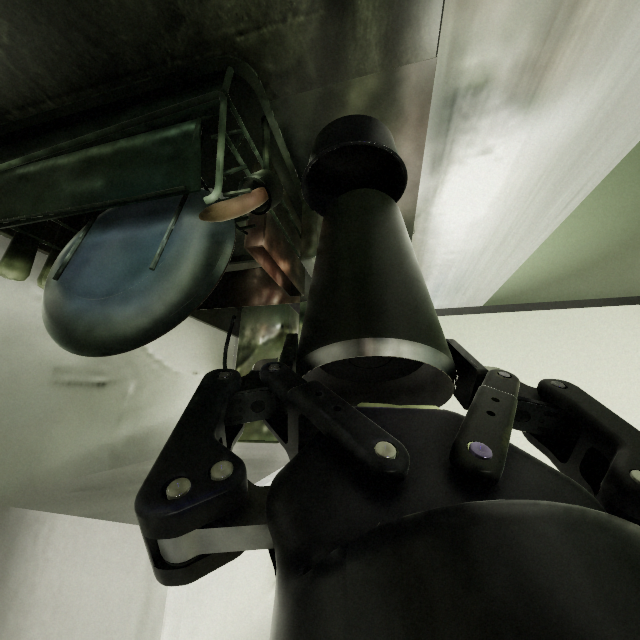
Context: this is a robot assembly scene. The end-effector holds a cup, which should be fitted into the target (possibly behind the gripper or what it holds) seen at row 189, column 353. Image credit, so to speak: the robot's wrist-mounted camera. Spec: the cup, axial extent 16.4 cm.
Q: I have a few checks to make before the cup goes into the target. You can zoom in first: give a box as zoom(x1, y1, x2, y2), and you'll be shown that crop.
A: zoom(230, 100, 600, 470)
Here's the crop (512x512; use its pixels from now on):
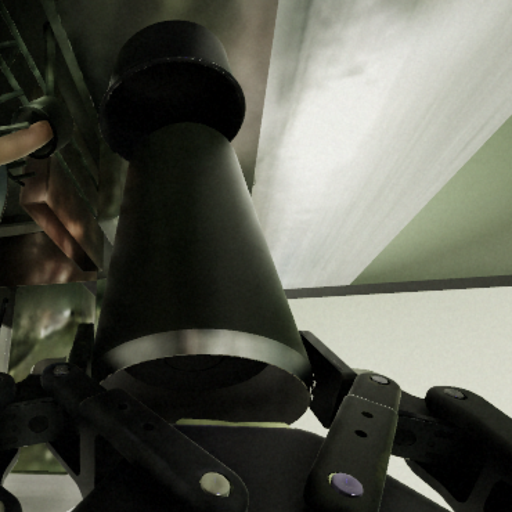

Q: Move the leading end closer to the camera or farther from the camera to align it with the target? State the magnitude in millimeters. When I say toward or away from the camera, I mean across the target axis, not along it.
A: 28 mm closer

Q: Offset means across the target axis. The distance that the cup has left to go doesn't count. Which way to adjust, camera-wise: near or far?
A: Near.

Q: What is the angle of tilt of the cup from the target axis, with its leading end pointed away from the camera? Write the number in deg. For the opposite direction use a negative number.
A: 23

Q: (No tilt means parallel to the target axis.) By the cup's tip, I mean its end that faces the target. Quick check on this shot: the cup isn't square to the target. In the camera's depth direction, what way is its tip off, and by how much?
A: Away from the camera, 23°

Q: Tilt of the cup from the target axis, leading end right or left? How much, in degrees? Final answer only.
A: 1° left

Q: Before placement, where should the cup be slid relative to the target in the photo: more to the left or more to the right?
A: It should be slid more to the left.

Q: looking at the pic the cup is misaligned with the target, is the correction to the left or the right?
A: to the left
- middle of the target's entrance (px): (170, 123)
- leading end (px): (181, 177)
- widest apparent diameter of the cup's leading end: 112 px
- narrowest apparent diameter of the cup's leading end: 98 px
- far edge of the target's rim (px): (172, 167)
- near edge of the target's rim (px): (167, 61)
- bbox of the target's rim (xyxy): [101, 61, 241, 168]
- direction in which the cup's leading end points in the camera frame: [0.06, -0.77, 0.64]
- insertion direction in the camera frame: [0.01, -0.96, 0.29]
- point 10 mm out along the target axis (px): (170, 137)
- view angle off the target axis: 47°
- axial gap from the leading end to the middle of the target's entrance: 18 mm
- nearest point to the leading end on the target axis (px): (170, 149)
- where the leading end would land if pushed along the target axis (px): (180, 154)
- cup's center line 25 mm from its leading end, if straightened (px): (182, 211)
